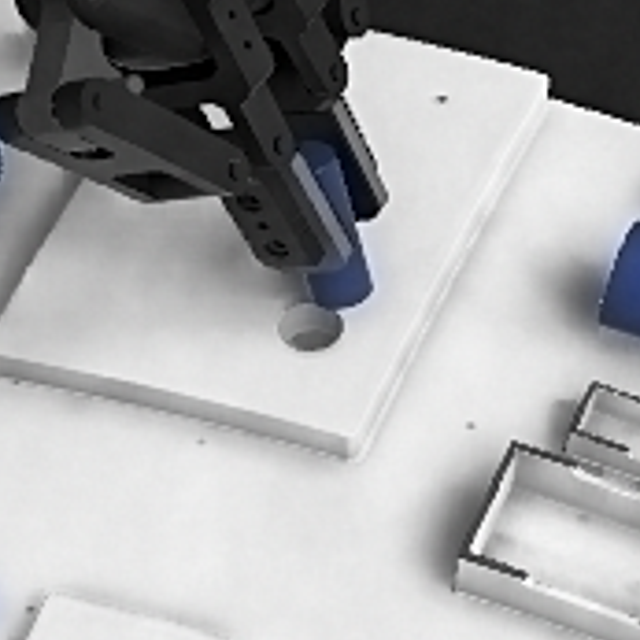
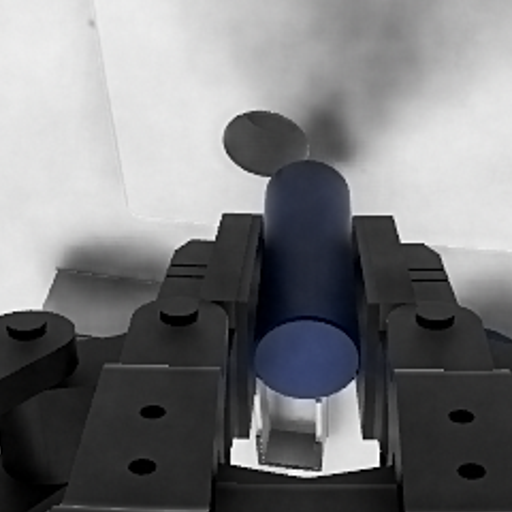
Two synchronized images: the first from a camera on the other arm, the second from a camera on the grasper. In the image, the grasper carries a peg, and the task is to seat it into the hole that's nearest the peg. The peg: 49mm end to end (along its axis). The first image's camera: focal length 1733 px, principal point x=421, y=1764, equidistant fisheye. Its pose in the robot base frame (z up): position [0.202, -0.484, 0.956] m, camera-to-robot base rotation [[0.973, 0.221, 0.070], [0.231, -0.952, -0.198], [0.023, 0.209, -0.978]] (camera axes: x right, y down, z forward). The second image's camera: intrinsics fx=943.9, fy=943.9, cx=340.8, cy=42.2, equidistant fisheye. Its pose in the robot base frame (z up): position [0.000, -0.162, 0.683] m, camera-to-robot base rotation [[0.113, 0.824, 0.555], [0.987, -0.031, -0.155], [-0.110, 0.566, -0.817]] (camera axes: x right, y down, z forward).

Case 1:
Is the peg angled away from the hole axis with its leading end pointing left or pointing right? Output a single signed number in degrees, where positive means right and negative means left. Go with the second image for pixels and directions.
-5
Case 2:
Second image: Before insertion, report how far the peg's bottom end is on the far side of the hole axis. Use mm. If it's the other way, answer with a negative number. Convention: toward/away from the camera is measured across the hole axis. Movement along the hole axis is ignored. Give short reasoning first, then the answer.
The second image: leading end at x=307, y=196, hole at x=265, y=145
The first image: leading end at x=342, y=291, hole at x=310, y=326
Let g be the gap along the axis, d the offset away from the second image's camera, and s the offset to the right in the second image
s ≈ 10.1 mm
In the second image it looks 7.4 mm out along the axis: 0.67 g + 0.74 d - 0.03 s = 7.4
In the first image it looks 9.5 mm out along the axis: 0.58 g - 0.47 d + 0.66 s = 9.5
Solving: g = 7.7 mm, d = 3.5 mm
So: 3.5
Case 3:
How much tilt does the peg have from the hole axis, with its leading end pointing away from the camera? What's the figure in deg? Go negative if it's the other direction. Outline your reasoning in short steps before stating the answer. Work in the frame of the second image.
Leading end at x=307, y=196
30 mm back along its center line: x=306, y=287
If it were straight, that would be at x=283, y=318
The difference has a component of 30.1 px closer to the camera
At about 3.75 px/mm, that's 30.1 / 3.75 = 8.0 mm
Its tail end leans asin(8.0 / 30) = 15° that way, so its leading end points farther from the camera
So: 15
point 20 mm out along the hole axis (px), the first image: x=307, y=285
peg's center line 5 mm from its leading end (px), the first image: x=338, y=279
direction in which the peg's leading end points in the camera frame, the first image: [0.16, 0.00, 0.99]
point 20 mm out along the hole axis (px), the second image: x=246, y=217
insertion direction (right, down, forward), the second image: [0.11, -0.57, 0.82]
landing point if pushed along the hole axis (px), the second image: x=312, y=169
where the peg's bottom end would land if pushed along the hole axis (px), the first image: x=342, y=307
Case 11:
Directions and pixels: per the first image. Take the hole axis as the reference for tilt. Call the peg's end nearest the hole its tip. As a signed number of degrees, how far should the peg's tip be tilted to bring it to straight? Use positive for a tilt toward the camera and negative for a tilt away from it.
-13°
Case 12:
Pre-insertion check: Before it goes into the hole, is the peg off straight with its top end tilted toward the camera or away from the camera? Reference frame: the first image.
Its top end is tilted 13° away from the camera.
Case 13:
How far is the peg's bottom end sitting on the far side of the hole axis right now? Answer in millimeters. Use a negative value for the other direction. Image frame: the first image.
6.3
